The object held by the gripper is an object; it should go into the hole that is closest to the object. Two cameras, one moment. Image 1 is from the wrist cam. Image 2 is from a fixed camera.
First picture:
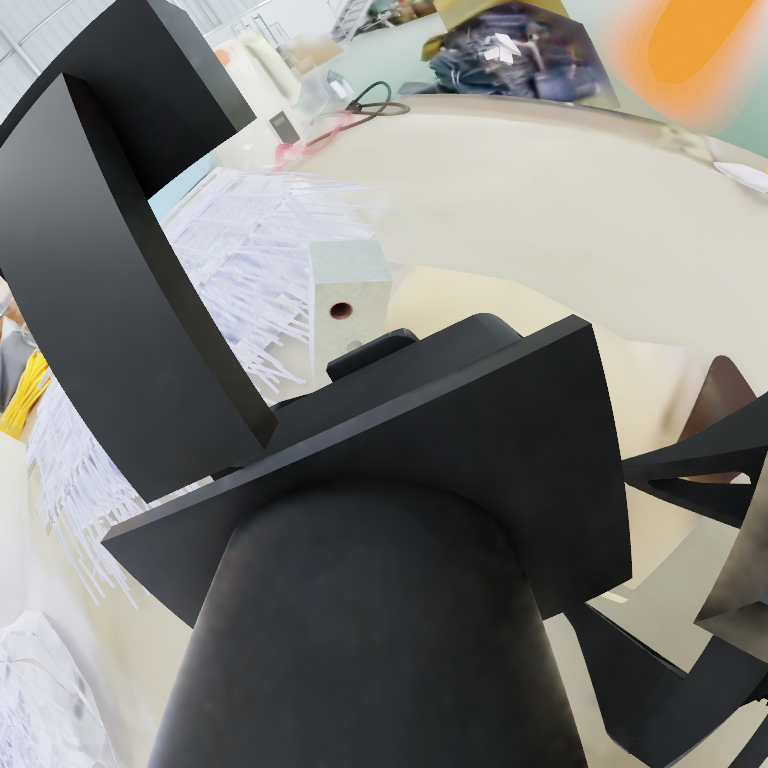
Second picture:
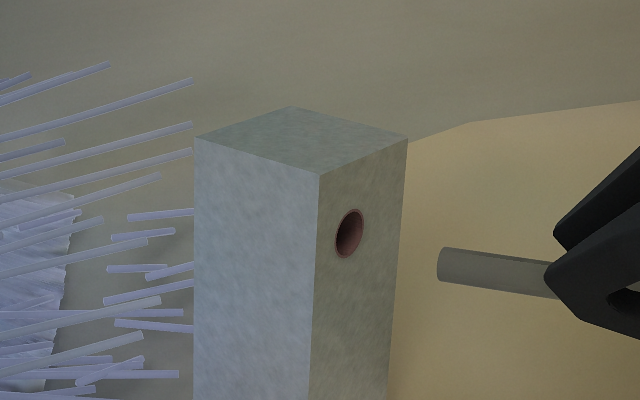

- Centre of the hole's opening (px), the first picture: (341, 311)
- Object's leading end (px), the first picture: (353, 346)
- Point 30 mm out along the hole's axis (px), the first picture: (349, 355)
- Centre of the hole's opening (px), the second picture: (349, 233)
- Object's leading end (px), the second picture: (441, 263)
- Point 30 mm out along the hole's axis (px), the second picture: (461, 270)
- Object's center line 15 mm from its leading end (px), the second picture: (506, 273)
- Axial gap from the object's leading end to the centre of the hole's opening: 23.5 mm
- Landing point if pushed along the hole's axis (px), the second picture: (356, 235)
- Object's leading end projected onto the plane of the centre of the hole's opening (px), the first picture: (346, 312)
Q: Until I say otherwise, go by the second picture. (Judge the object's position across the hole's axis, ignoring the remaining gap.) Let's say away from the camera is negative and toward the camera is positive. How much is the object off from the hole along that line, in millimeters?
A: -3.3 mm
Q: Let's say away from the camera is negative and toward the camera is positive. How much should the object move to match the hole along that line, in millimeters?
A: +3.3 mm
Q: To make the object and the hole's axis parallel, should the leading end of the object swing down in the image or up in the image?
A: Up
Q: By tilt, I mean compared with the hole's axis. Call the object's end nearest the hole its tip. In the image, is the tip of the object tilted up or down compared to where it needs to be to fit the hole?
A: down
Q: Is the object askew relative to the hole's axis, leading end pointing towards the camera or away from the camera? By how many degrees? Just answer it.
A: 9 degrees towards
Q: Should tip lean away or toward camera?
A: away
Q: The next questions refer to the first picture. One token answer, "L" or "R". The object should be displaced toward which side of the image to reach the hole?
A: L
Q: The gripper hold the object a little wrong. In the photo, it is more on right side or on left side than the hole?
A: Right side
